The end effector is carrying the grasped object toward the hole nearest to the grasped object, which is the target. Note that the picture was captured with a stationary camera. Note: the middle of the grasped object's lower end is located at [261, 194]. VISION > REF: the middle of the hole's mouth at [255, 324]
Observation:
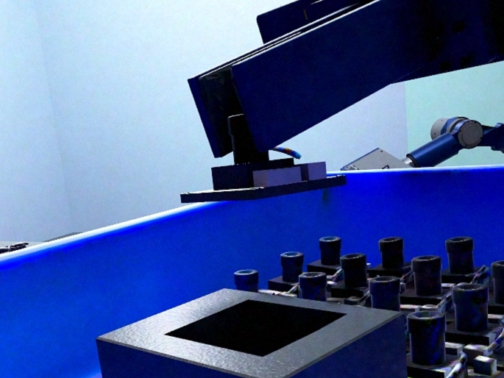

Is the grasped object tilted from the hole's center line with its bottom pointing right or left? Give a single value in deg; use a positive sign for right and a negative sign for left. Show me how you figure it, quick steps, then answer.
Bottom at [261, 194]
10 mm back along its center line: [258, 163]
If it were straight, that would be at [258, 163]
The difference has a component of 0.1 px right
At about 3.15 px/mm, that's 0.1 / 3.15 = 0.0 mm
Its back end leans asin(0.0 / 10) = 0° that way
So: 0

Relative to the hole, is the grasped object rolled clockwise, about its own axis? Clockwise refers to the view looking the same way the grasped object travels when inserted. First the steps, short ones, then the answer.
Across its bottom, its midline runs from [215, 201] to [303, 187]
Matched to the hole, that would run from [221, 201] to [297, 188]
So it's rolled about 8° clockwise
So: yes

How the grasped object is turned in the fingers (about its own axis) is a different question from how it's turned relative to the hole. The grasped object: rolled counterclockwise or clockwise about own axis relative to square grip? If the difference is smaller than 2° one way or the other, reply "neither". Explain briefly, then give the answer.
Across its bottom, its midline runs from [215, 201] to [303, 187]
Square in the fingers, that would run from [217, 201] to [302, 187]
So it's rolled about 3° clockwise
So: clockwise

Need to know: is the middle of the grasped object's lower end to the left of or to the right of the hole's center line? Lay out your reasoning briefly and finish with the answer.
Bottom at [261, 194], hole at [255, 324]
Gap along the axis ≈ 36.9 mm
Pushed straight in, it lands at [272, 303]
Its miss has a component of 19.3 px right
Scale that way ≈ 3.13 px/mm
Offset = 19.3 / 3.13 = 6.2 mm
So: right

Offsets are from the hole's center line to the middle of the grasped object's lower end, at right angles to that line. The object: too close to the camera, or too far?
Too far
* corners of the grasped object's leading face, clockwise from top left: [181, 203], [266, 189], [346, 184], [255, 199]
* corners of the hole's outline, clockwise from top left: [163, 334], [248, 299], [349, 314], [264, 357]
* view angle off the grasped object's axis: 87°
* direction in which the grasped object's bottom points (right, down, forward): [0.12, 0.98, 0.16]
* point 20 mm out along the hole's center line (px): [248, 261]
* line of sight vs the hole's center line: 72°
